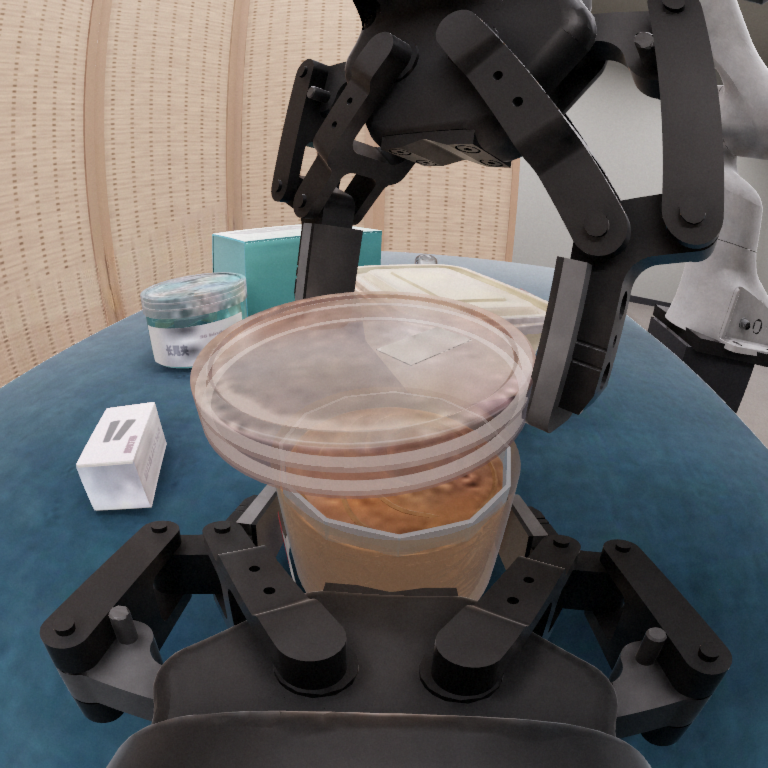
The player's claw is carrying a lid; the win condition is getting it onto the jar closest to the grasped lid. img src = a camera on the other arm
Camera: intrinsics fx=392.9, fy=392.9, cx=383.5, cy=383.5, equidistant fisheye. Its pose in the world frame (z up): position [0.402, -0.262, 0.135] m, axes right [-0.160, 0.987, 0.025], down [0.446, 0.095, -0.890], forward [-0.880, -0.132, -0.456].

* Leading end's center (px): [363, 378]
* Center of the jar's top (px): [395, 447]
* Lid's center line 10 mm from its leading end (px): [361, 344]
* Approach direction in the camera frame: [-0.02, 0.89, 0.46]
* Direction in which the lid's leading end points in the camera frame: [0.03, 0.87, 0.49]

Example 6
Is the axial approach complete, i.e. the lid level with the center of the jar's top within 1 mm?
No
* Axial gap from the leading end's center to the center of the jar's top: 31 mm
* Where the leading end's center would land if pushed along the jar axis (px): [363, 470]

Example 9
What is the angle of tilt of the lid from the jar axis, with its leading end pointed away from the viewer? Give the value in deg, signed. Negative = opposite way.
3

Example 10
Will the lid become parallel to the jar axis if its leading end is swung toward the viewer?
Yes

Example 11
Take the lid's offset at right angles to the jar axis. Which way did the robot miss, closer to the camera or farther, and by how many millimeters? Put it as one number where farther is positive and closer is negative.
-13 mm

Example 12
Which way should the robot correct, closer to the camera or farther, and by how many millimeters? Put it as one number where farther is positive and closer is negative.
+13 mm

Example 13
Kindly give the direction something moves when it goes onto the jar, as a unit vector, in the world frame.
[0.00, 0.00, -1.00]

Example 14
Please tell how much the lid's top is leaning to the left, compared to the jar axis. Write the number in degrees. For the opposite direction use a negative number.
3

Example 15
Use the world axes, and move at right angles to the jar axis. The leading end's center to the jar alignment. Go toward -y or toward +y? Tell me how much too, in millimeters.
8 mm +y

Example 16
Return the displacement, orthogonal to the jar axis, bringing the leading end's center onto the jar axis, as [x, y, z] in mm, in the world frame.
[-14.1, 8.0, 0.0]
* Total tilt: 4°
